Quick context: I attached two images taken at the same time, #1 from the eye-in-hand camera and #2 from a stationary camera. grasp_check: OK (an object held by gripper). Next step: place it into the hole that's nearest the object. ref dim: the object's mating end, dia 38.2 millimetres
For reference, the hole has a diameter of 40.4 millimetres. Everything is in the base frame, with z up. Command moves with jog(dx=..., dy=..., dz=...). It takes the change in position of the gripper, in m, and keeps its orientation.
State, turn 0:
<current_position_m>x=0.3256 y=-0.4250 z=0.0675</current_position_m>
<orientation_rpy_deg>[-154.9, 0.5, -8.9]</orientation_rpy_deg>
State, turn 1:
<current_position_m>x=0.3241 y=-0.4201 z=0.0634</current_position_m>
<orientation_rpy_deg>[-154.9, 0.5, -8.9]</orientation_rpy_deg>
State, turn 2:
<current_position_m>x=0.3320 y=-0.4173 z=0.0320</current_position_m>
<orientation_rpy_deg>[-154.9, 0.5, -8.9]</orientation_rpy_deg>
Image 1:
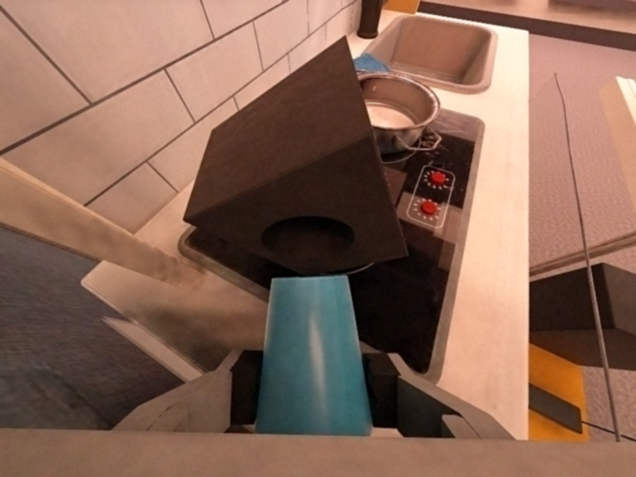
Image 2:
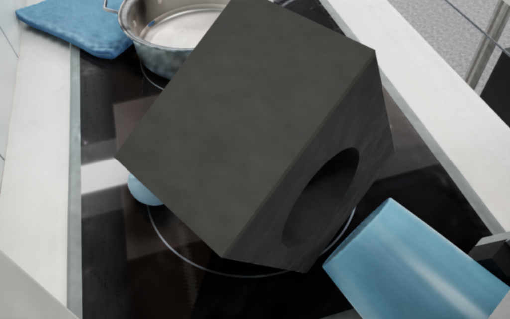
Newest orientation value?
[-154.9, 0.5, -8.9]
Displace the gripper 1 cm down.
jog(dx=0.0000, dy=0.0000, dz=-0.0100)
